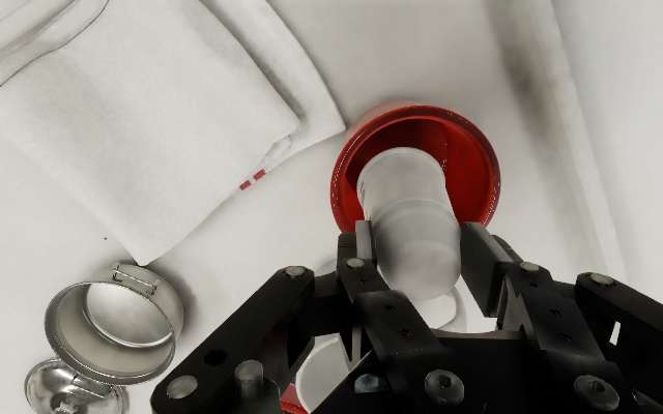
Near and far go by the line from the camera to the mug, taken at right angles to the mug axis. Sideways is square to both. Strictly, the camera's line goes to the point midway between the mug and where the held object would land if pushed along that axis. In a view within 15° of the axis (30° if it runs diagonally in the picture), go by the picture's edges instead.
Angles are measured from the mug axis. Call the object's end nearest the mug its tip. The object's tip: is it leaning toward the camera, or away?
toward
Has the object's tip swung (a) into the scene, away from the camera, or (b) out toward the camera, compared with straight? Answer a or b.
b
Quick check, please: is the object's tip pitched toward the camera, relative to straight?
Yes
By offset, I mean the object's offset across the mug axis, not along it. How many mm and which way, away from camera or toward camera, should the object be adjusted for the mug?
8 mm away from the camera.
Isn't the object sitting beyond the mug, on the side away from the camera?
No
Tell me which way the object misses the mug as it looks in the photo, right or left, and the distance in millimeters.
Left, 5 millimeters
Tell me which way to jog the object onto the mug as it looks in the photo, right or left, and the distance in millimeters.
Right, 5 millimeters
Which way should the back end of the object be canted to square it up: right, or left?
It should be canted right.
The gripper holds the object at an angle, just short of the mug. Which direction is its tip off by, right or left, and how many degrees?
Right, 5.1 degrees
